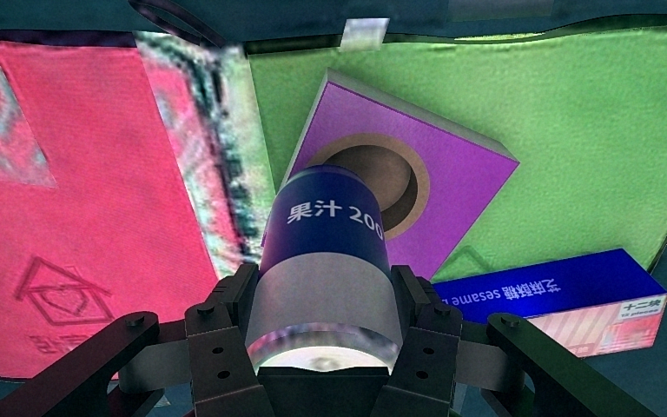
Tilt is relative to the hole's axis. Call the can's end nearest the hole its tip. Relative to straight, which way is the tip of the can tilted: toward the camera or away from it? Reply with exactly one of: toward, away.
toward
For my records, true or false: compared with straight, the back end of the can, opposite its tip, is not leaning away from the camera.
False
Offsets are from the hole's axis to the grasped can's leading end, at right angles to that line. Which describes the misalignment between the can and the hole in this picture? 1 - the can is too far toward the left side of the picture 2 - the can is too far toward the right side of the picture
1
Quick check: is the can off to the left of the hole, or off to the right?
It's off to the left.
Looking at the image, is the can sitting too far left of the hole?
Yes
